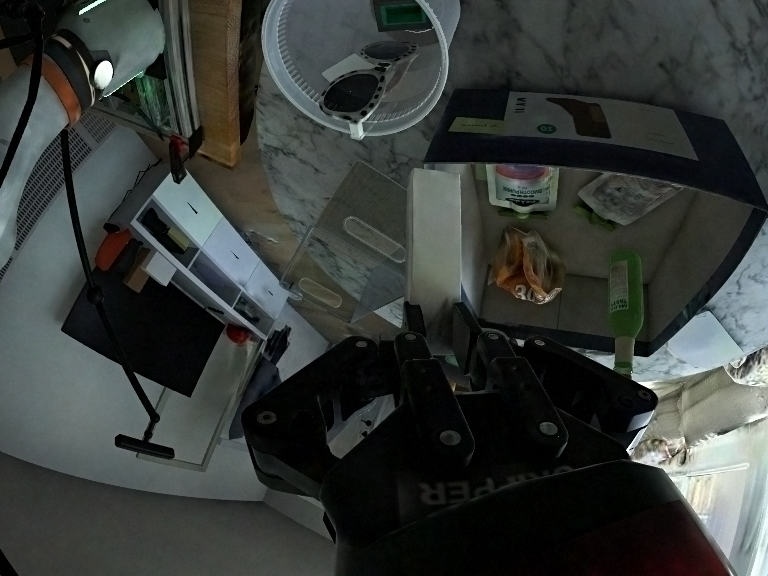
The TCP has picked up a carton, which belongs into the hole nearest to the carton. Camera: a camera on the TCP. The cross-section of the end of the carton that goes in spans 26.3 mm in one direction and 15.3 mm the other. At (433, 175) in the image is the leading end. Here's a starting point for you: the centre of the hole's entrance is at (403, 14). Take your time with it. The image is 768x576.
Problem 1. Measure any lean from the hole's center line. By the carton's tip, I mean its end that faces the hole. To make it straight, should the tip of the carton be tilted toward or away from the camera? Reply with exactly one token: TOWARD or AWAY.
AWAY
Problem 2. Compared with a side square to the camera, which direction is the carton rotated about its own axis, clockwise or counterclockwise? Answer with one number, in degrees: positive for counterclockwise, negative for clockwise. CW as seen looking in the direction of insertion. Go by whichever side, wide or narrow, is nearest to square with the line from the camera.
-17
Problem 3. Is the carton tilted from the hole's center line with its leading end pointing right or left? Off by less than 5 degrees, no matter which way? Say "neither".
neither
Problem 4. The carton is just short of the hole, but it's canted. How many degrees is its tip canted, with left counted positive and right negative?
-3°
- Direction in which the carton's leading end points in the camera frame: [0.03, -1.00, 0.08]
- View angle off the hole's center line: 35 degrees
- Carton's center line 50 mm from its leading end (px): (433, 264)
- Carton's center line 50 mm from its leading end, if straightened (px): (438, 263)
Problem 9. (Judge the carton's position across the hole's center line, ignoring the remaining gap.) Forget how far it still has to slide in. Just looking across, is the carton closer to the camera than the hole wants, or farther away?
farther away
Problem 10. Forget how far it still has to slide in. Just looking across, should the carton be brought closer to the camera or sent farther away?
closer
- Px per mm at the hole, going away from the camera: 1.0
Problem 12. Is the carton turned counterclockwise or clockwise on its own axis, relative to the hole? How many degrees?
Clockwise, 16 degrees
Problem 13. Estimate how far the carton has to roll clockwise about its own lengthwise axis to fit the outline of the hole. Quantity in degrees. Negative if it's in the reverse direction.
-16
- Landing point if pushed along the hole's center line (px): (417, 23)
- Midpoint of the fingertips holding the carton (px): (432, 318)
